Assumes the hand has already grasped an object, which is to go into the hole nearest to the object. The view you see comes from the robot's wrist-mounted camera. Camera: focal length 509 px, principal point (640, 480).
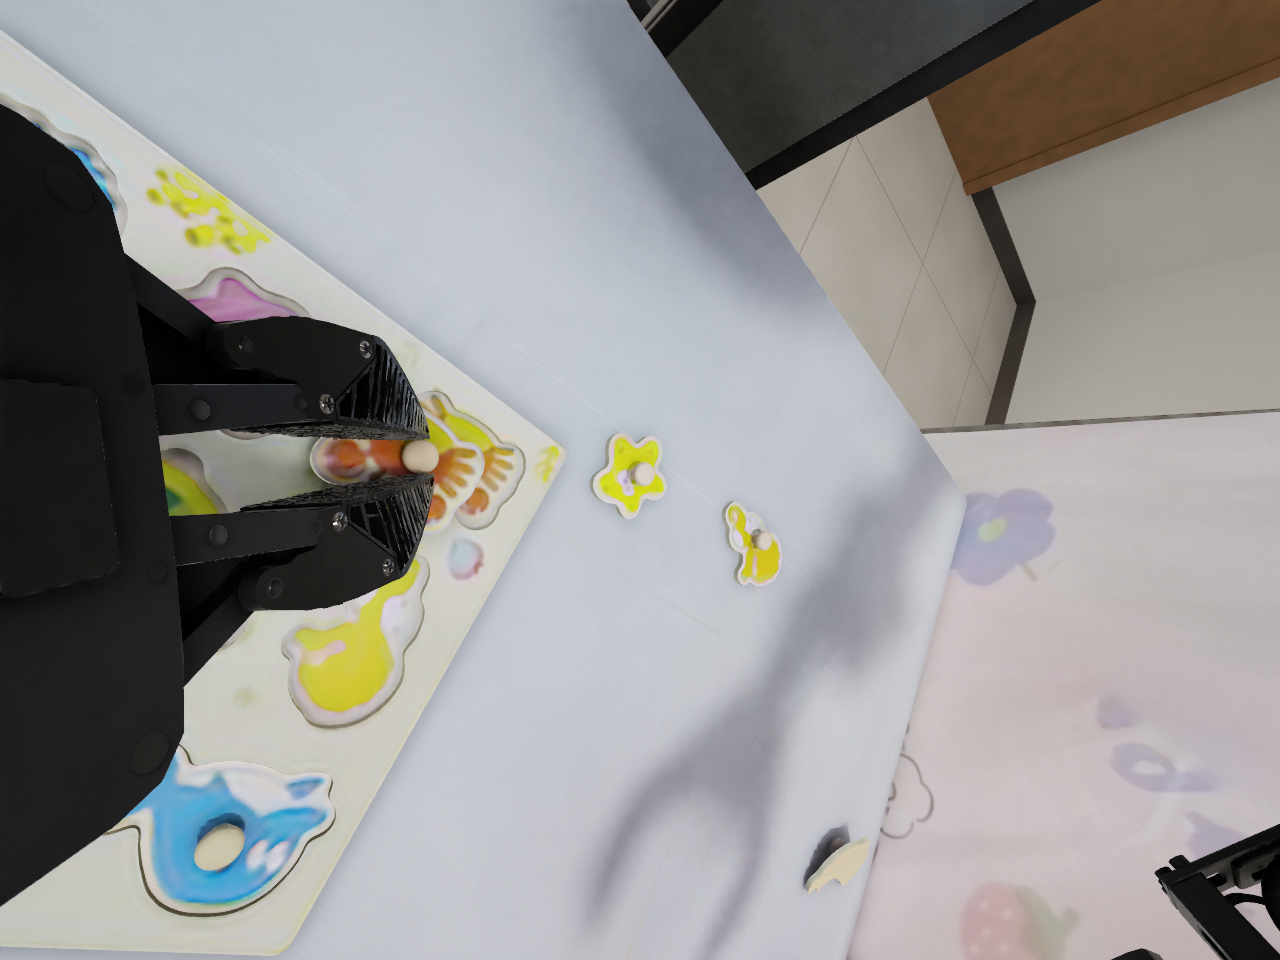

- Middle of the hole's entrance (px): (456, 463)
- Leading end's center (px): (404, 460)
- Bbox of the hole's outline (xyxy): [377, 391, 525, 529]
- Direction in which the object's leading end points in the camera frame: [-0.69, -0.02, 0.72]
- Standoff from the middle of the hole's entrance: 12 mm
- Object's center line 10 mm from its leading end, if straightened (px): (410, 460)
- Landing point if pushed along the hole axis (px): (397, 460)

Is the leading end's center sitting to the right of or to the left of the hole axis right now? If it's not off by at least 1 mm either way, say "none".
Left

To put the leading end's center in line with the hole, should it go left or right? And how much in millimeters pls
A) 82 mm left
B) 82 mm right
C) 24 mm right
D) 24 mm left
C

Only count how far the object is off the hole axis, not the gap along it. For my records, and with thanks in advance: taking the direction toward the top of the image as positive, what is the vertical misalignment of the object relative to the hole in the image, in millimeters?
+1 mm

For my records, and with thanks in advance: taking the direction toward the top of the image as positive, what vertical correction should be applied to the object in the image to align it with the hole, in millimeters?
-1 mm

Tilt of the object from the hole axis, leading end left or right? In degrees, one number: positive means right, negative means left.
-7

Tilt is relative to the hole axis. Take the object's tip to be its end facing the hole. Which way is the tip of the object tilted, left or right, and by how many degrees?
Left, 7 degrees

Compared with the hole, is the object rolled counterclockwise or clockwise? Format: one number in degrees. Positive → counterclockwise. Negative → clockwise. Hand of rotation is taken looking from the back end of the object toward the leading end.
0

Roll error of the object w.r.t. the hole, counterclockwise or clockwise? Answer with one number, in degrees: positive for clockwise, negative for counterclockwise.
0
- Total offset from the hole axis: 24 mm
